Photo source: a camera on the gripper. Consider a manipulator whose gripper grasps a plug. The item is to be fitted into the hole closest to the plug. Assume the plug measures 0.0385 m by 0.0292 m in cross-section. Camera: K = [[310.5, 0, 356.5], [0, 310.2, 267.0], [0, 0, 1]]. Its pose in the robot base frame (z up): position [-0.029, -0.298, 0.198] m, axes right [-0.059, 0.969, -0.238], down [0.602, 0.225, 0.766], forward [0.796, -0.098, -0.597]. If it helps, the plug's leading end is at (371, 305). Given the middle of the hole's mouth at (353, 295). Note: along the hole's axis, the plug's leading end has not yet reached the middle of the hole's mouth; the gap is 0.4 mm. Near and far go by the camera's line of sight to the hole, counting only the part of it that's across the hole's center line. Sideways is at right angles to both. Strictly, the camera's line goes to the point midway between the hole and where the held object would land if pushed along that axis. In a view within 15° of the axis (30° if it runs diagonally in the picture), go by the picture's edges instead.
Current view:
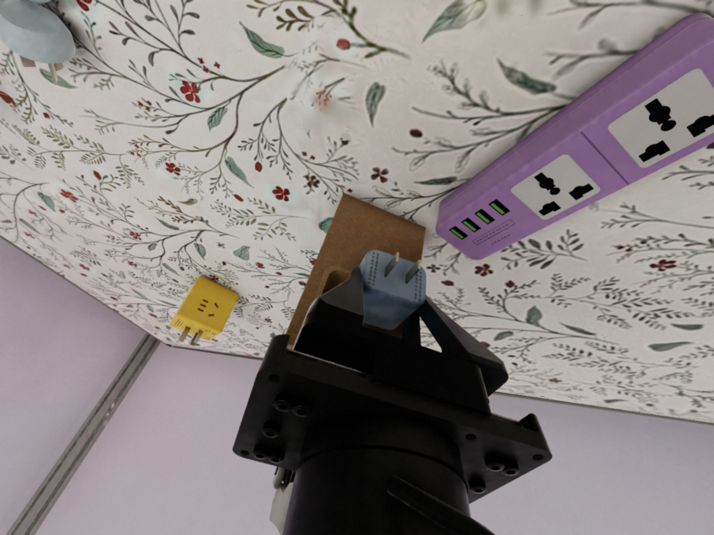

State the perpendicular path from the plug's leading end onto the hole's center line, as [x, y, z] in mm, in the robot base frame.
[-3.6, -13.5, -2.5]
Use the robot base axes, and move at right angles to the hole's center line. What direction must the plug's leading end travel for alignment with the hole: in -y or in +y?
-y
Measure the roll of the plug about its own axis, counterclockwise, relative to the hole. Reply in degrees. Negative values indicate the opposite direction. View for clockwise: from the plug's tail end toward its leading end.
5
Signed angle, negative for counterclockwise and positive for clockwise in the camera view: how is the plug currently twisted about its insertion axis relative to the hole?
-5°
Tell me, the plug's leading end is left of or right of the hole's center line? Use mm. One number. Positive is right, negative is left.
14.1
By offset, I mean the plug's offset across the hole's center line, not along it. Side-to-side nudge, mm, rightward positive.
-14.1 mm
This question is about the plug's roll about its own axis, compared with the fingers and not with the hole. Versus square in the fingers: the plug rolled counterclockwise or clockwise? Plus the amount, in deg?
counterclockwise, 2°
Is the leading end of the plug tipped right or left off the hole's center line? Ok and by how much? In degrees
0°
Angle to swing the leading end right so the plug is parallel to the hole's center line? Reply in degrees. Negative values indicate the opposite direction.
0
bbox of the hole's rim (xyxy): [318, 266, 384, 325]
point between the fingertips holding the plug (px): (384, 284)
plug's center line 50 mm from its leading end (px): (404, 265)
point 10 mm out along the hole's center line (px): (357, 287)
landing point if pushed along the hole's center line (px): (371, 305)
